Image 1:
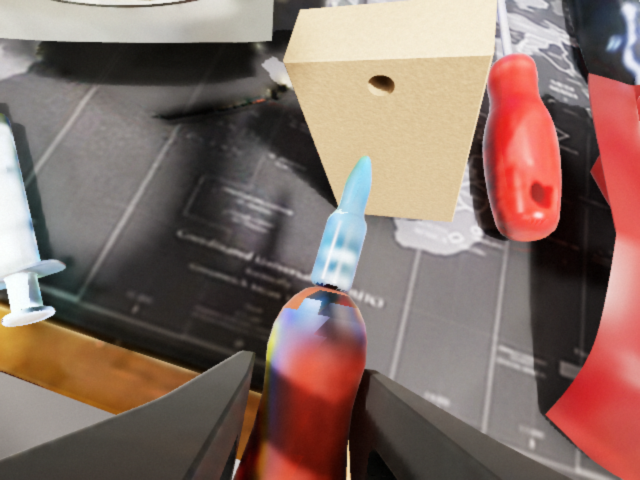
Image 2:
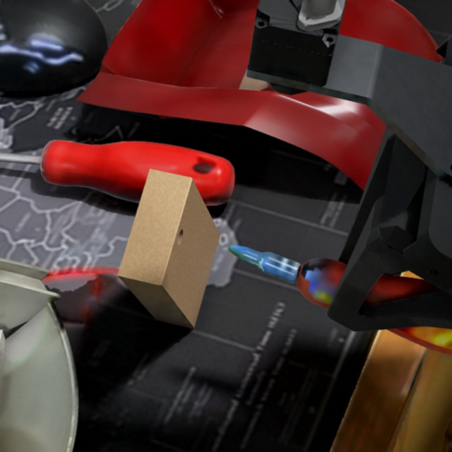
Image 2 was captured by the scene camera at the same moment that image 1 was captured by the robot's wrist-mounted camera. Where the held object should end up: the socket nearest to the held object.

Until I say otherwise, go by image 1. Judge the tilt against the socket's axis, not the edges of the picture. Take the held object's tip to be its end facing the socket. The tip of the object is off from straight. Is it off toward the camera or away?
toward
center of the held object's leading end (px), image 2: [228, 247]
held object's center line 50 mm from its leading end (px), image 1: [312, 398]
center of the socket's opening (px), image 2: [180, 237]
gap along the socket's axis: 20.3 mm
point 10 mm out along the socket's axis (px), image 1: [374, 119]
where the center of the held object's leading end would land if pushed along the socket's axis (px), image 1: [380, 84]
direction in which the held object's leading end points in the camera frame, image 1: [0.23, -0.96, 0.19]

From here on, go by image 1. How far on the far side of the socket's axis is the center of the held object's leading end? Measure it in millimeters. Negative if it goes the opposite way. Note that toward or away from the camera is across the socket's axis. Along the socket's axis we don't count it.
-0.3
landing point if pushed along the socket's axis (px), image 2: [180, 237]
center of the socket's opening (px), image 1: [380, 85]
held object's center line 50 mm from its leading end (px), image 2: [349, 286]

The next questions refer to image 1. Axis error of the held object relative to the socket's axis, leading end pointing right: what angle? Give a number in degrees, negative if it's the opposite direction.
1

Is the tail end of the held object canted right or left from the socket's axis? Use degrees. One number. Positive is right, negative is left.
-1
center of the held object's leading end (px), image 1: [365, 156]
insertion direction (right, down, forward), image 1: [0.21, -0.91, 0.35]

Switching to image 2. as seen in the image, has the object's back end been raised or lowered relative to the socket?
it's been lowered.

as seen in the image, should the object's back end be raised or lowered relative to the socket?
it should be raised.
